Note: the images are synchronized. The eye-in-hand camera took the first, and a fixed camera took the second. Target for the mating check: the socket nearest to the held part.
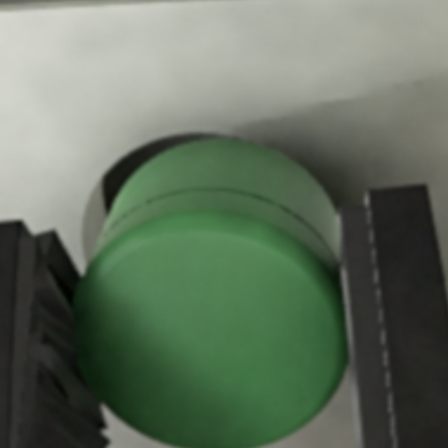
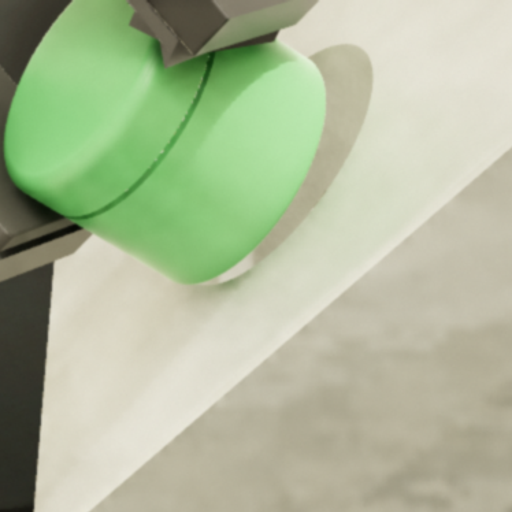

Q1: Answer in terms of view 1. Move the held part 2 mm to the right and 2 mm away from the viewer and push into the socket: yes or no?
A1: No. That move goes the wrong way. Swing the held part's back end 6 degrees away from the viewer, pivoting on its leading end. Move the held part 2 mm to the left and 2 mm away from the viewer. Then slide it straight in.
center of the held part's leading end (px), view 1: (223, 250)
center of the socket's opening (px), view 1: (206, 248)
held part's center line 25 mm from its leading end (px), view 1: (209, 345)
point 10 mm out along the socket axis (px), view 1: (199, 288)
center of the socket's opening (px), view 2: (275, 163)
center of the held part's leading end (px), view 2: (240, 170)
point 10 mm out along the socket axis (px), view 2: (214, 118)
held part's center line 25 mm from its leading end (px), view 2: (83, 72)
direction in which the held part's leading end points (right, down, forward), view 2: [0.76, 0.46, 0.46]
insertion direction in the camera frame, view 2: [0.75, 0.53, 0.39]
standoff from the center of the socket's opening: 3 mm
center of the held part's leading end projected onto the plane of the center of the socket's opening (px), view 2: (259, 184)
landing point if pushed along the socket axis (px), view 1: (225, 238)
